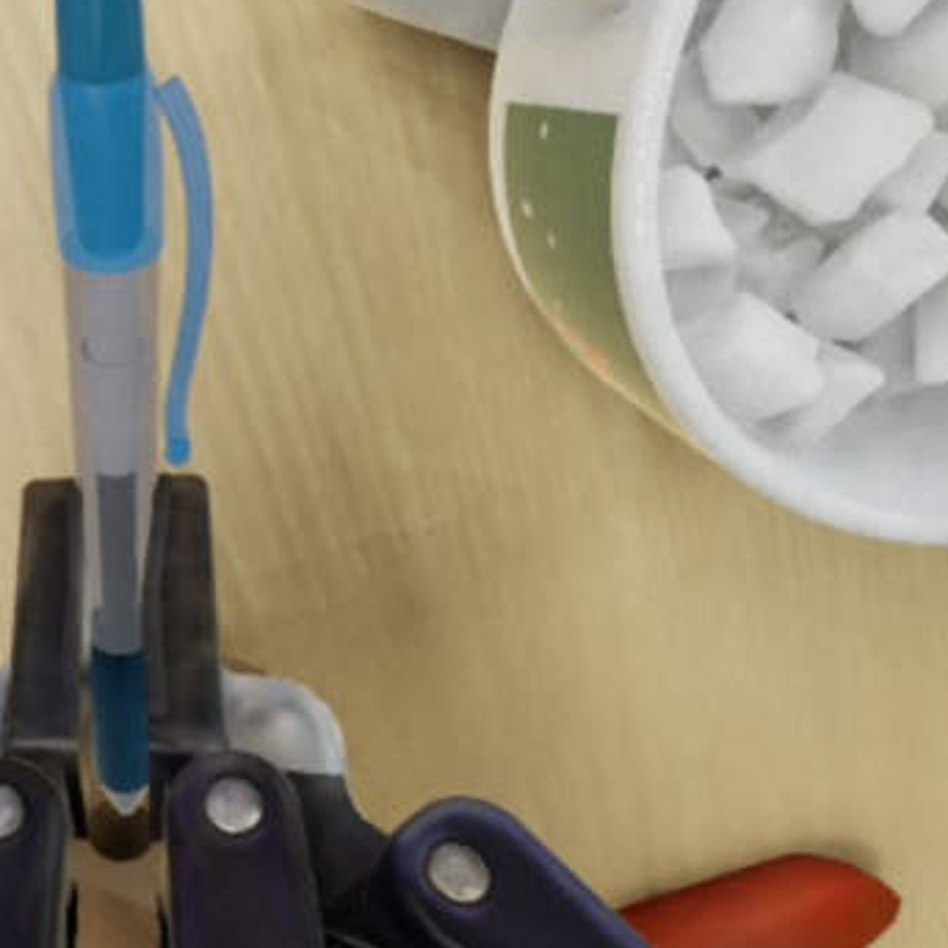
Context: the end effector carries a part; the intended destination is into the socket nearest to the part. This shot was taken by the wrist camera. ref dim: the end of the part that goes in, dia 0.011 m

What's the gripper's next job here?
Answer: Swing the part's rear end 5° to the right, pivoting on its leading end. Then guide it straight in.
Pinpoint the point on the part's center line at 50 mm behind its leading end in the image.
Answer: (121,638)
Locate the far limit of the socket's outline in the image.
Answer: (125,799)
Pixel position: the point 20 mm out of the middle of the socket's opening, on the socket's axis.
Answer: (129,773)
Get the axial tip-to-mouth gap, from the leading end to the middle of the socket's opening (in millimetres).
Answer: 7.2 mm
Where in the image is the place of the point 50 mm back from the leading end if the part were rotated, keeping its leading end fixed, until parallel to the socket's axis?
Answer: (155,638)
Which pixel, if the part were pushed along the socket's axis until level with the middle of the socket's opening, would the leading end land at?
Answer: (123,830)
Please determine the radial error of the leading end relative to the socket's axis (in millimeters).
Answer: 0.5 mm
